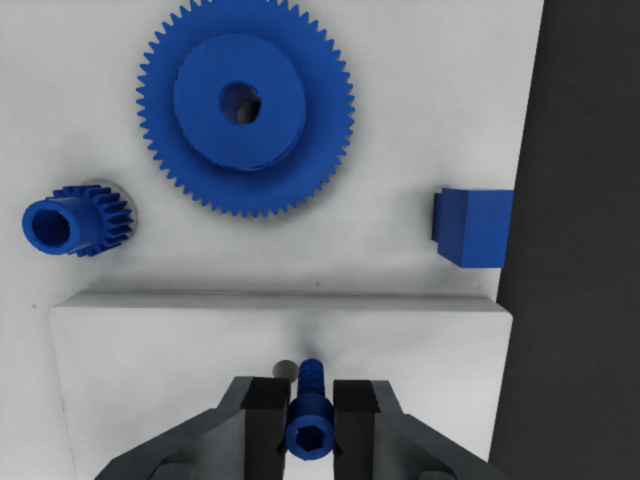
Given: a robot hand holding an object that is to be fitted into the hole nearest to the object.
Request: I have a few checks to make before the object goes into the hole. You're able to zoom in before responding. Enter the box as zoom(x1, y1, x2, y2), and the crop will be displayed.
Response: zoom(250, 290, 390, 430)
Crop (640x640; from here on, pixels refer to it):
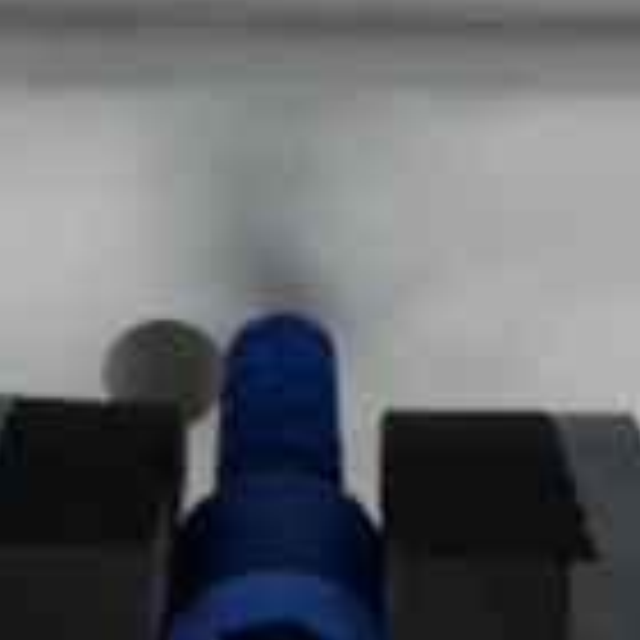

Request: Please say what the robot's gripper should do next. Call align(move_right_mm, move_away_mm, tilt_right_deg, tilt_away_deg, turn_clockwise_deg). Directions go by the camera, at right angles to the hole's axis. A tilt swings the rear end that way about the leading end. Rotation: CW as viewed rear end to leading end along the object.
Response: align(-8.3, 3.4, 1, 3, 0)

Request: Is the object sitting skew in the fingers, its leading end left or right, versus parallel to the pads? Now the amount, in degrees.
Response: Left, 2°

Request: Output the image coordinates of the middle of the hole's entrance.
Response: (164, 376)

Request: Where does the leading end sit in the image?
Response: (280, 360)

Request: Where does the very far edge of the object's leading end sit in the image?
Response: (276, 412)

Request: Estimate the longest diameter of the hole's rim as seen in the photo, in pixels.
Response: 122 px

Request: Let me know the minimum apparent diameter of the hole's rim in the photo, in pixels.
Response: 108 px

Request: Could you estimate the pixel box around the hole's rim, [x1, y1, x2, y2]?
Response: [103, 322, 224, 429]

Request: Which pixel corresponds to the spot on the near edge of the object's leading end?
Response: (283, 307)

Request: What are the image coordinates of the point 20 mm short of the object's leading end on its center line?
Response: (277, 562)

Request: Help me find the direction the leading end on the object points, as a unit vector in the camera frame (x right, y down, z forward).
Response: [-0.02, -0.17, 0.99]

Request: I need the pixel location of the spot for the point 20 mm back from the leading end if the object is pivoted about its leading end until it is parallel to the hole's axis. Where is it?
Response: (281, 576)

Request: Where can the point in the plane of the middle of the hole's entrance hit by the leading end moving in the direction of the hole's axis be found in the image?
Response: (279, 339)
